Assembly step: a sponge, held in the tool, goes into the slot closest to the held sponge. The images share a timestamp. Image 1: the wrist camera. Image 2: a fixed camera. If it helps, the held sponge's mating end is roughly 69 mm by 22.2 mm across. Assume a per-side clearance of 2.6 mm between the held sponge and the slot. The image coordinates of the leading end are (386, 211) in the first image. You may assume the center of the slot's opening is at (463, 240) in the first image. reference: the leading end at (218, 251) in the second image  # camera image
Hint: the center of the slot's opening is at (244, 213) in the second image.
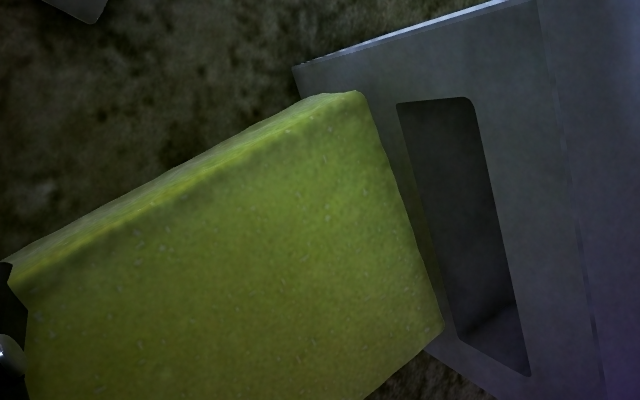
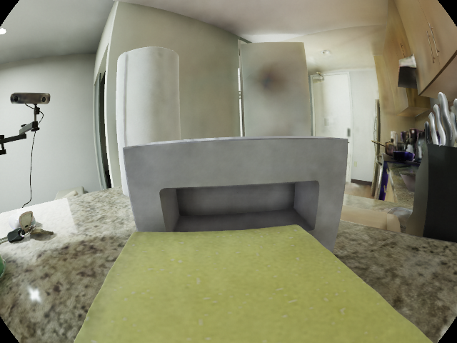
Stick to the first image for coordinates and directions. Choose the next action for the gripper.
Swing the sponge's tail end 7° up in the image, pivoting on its leading end. Roll it 3° counterclockwise, as seen from its tail end. Shift the sponge 0.0158 m down in the image and 0.0040 m towards the camera. Then push it straight in.

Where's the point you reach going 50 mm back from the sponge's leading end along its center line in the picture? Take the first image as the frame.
(218, 328)

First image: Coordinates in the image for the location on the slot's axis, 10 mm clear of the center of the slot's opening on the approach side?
(434, 258)

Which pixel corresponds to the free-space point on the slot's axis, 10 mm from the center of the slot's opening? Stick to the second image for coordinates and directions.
(247, 223)

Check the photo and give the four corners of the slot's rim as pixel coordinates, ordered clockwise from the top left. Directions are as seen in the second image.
(158, 188), (320, 178), (314, 229), (168, 241)

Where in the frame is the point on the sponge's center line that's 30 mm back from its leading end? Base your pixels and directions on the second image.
(232, 308)

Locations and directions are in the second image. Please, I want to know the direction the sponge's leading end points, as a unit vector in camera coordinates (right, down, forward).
[-0.17, -0.17, 0.97]

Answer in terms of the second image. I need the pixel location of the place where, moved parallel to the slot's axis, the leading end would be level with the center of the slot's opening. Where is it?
(218, 235)

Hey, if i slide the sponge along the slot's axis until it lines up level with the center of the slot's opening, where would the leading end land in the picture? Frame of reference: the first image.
(424, 192)

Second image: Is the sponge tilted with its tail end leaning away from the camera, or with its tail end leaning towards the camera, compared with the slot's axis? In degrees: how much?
Towards, 1°

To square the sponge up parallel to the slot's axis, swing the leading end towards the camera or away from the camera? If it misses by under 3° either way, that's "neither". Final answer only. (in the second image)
neither

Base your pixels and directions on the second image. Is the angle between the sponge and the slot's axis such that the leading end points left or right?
Left

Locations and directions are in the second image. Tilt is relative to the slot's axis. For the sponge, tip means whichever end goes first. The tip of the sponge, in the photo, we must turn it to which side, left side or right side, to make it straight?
right
